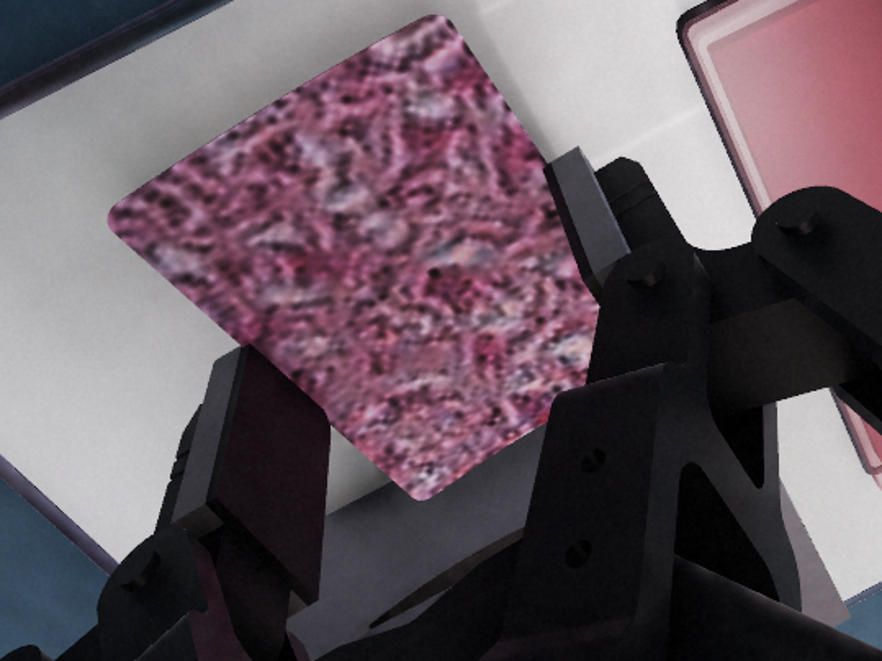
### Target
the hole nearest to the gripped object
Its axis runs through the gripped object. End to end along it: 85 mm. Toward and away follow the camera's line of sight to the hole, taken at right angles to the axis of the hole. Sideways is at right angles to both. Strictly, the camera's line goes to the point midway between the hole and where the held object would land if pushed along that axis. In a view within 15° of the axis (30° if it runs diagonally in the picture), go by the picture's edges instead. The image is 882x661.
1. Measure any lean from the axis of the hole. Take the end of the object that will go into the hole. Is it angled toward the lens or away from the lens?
Away from the lens
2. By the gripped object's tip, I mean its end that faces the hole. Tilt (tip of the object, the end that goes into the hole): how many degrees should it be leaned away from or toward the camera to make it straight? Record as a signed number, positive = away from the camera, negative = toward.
-6°
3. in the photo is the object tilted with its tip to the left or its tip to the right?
right
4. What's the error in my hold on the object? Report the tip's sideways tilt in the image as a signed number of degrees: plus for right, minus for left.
6°
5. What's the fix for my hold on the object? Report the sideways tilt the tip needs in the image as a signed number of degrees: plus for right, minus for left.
-6°
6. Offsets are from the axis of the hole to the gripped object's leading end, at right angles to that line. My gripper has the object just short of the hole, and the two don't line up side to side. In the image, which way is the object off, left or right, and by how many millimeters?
Right, 19 mm
